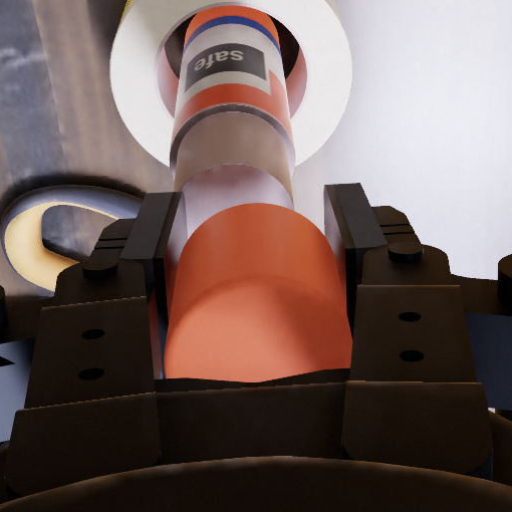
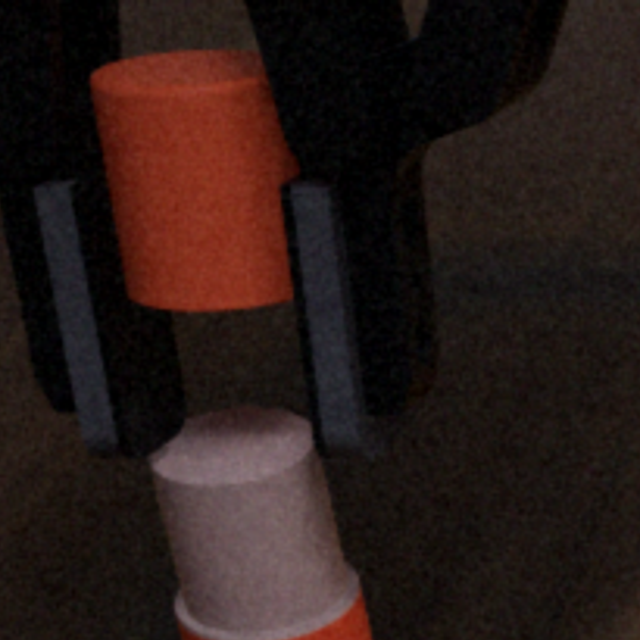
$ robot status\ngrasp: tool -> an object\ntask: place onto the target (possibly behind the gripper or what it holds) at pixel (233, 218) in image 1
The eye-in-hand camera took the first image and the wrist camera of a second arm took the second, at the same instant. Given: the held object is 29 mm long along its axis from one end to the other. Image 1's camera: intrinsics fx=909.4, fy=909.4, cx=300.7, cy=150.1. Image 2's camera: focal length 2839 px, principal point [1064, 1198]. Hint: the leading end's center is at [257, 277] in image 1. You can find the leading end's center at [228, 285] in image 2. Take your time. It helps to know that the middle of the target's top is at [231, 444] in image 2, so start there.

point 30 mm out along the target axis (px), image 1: [233, 313]
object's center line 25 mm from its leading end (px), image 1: [259, 352]
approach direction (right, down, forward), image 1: [-0.07, -0.45, 0.89]
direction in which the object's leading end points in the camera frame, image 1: [-0.06, -0.29, 0.95]
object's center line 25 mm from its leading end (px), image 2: [196, 95]
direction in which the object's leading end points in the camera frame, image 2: [0.02, 0.85, 0.53]
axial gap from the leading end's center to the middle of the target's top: 23.0 mm
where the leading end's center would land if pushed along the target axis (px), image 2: [263, 438]
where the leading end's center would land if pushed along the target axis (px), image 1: [254, 209]

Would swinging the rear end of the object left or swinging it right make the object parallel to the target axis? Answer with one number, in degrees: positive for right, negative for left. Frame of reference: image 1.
1

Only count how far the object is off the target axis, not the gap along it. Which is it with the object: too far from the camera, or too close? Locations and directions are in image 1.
Too close to the camera, 2.1 mm.

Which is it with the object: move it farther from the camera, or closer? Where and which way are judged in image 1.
Move it farther from the camera, 2.1 mm.

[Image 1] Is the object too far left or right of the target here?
right

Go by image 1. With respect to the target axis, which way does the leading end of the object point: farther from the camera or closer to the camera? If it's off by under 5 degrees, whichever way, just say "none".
farther

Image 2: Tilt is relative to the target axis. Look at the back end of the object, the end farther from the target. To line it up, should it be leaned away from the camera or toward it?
Toward it

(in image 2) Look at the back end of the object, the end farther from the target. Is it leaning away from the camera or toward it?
Away
